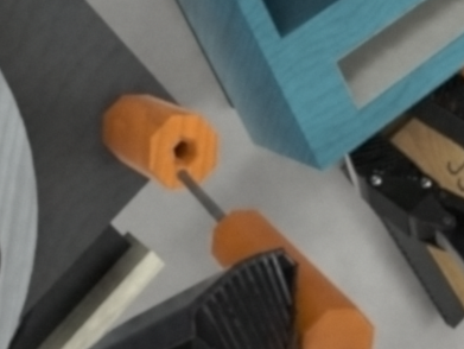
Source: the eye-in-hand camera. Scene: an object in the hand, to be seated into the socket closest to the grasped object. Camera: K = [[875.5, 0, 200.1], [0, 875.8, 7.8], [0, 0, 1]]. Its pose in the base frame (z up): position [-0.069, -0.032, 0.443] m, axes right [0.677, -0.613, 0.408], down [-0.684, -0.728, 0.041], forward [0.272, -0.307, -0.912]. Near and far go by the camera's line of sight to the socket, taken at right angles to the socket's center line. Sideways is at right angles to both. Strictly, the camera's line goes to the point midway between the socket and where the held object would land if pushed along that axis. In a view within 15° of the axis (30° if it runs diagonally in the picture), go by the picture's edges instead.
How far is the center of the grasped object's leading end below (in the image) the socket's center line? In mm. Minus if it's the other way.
5.9
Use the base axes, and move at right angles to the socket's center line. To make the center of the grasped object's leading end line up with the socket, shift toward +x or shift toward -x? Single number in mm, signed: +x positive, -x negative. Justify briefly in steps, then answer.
Move toward the bottom of the picture ≈ -5.9 mm, along [-0.95, -0.31, 0.00]
Move further from the camera ≈ 5.0 mm, along [0.31, -0.95, 0.00]
x: -5.9 × -0.95 + 5.0 × 0.31 = 7.2 mm
So: 7.2
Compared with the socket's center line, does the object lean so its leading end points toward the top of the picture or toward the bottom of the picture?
Up
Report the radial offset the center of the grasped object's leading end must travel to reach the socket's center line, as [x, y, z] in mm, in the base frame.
[7.2, -3.0, 0.0]
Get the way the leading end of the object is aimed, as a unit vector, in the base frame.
[0.14, -0.02, -0.99]
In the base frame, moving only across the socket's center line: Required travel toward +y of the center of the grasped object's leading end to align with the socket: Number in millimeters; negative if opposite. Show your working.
Move toward the bottom of the picture ≈ -5.9 mm, along [-0.95, -0.31, 0.00]
Move further from the camera ≈ 5.0 mm, along [0.31, -0.95, 0.00]
y: -5.9 × -0.31 + 5.0 × -0.95 = -2.9 mm
So: -2.9
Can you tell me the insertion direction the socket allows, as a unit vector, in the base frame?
[0.00, 0.00, -1.00]
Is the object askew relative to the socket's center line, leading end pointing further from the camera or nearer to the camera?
Further
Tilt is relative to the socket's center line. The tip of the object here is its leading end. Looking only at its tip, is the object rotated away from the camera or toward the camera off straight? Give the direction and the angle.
Away from the camera, 3°
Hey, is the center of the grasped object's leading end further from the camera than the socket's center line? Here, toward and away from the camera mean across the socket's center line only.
No
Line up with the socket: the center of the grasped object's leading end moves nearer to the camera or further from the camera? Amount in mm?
5.0 mm further
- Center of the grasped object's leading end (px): (181, 173)
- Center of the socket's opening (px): (184, 151)
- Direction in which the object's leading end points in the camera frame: [-0.30, -0.13, 0.95]
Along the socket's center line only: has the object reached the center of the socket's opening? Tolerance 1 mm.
No
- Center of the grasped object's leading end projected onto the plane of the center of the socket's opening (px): (161, 162)
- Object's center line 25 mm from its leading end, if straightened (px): (219, 194)
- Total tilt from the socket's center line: 8°
